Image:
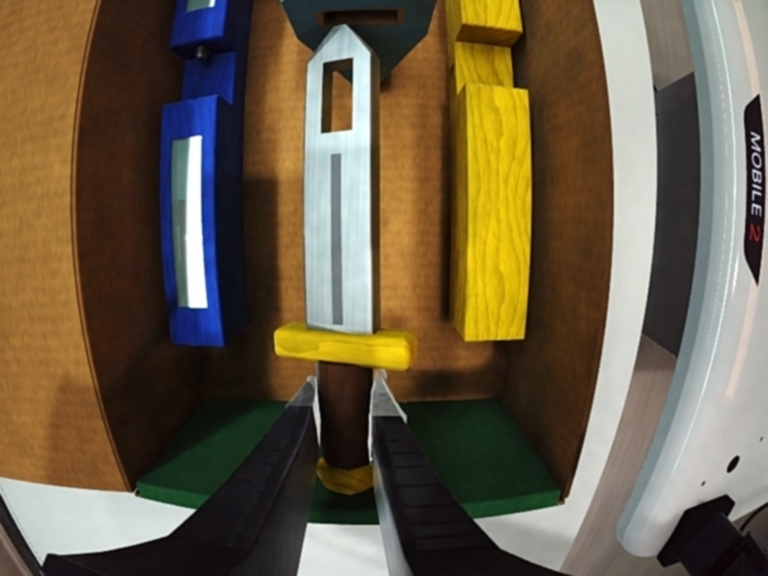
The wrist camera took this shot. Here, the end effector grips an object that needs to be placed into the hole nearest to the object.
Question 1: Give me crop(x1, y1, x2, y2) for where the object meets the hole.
crop(190, 0, 530, 340)
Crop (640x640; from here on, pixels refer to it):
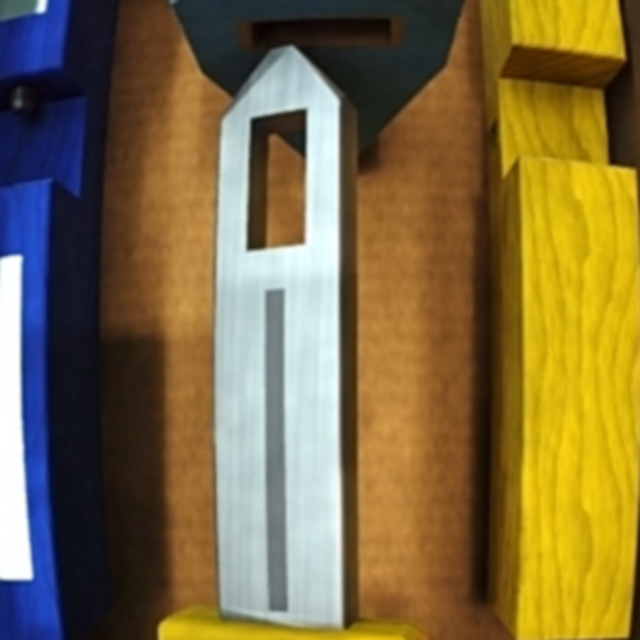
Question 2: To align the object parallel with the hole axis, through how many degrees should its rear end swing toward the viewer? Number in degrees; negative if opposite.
-1.9
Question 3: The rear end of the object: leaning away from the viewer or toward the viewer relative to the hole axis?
toward
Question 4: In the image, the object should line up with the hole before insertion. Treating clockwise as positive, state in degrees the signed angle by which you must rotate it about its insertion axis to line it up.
+17.0°
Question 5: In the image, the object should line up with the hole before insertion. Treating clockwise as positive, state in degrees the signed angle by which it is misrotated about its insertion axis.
-17.0°
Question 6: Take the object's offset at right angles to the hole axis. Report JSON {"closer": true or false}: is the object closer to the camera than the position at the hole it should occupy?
{"closer": false}
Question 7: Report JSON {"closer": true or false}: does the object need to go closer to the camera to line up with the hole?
{"closer": true}
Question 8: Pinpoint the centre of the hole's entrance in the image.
[320, 32]
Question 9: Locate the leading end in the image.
[289, 54]
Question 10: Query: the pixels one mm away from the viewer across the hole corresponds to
3.2
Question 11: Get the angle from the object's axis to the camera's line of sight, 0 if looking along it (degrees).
58.5
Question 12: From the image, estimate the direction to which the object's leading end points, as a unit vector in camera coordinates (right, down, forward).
[0.00, -0.99, -0.14]
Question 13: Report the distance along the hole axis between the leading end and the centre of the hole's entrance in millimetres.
0.9 mm
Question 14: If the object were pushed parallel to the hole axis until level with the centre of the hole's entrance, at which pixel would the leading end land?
[289, 49]
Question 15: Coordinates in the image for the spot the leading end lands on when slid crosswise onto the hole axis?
[320, 37]
